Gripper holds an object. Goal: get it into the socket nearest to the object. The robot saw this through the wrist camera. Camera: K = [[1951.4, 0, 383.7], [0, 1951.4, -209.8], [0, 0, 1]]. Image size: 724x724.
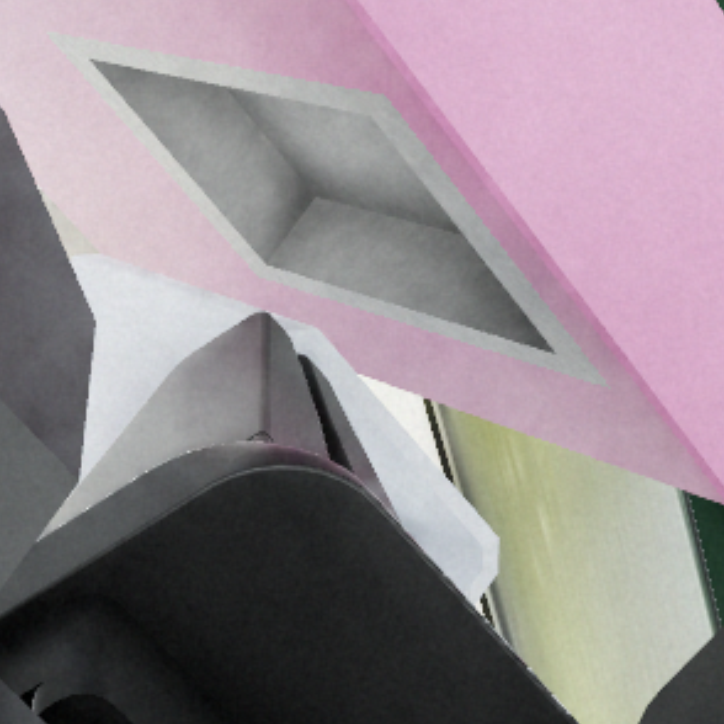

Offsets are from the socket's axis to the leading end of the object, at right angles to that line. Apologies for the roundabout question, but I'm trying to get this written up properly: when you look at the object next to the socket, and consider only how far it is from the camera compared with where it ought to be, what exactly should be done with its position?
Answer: Move it closer to the camera
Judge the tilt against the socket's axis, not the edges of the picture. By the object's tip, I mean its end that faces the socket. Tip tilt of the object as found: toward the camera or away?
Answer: As found, the tip is tilted 2° toward the camera.
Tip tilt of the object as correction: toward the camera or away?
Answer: As correction, the tip should be tilted 2° away from the camera.
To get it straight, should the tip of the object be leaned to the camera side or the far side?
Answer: Lean it 2° to the far side.
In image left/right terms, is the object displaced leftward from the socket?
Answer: No
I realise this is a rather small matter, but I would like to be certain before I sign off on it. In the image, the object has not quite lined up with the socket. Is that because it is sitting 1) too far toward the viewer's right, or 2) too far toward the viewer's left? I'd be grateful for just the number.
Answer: 1
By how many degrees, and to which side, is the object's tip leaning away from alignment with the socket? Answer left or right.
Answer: 4 degrees, right
